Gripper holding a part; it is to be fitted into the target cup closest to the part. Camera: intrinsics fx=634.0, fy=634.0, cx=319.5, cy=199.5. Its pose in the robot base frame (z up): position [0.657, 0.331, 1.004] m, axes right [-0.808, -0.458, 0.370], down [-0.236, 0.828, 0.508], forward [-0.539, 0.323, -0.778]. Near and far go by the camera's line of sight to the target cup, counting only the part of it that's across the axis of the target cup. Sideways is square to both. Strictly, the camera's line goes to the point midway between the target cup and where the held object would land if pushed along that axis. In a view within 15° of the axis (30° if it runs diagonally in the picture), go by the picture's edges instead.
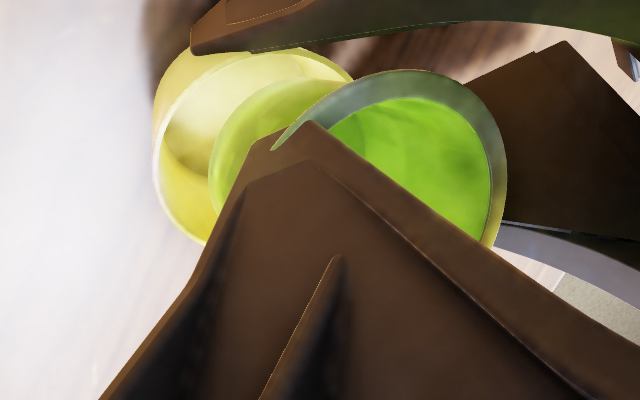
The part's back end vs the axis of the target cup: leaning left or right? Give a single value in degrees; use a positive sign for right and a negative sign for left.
10
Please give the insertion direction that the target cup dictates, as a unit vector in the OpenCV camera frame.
[-0.37, -0.51, 0.78]
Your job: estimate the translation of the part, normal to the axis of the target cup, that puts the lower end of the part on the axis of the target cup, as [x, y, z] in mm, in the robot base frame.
[1.9, 2.9, 0.0]
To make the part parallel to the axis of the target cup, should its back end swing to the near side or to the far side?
Far side
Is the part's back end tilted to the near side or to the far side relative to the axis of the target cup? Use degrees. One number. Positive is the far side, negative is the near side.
-2
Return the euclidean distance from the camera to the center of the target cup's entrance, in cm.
14.3 cm
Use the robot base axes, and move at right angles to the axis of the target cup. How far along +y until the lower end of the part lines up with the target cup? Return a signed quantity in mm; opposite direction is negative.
2.9
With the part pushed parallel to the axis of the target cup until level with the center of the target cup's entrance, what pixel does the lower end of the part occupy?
(281, 151)
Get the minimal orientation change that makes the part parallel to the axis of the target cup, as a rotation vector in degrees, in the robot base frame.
[-10, 4, 0]
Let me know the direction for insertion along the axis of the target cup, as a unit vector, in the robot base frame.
[0.00, 0.00, -1.00]
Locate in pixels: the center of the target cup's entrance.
(269, 159)
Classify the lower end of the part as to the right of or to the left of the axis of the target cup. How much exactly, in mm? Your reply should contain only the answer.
Right, 3.5 mm
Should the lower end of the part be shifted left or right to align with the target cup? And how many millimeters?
Left, 3.5 mm
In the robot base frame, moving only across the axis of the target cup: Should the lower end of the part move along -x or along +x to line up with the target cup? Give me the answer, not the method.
+x
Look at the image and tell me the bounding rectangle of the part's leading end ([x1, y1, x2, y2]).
[206, 76, 367, 247]
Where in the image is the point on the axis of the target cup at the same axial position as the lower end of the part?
(278, 174)
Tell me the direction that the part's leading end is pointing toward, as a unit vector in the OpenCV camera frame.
[-0.50, -0.37, 0.78]
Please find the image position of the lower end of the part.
(292, 165)
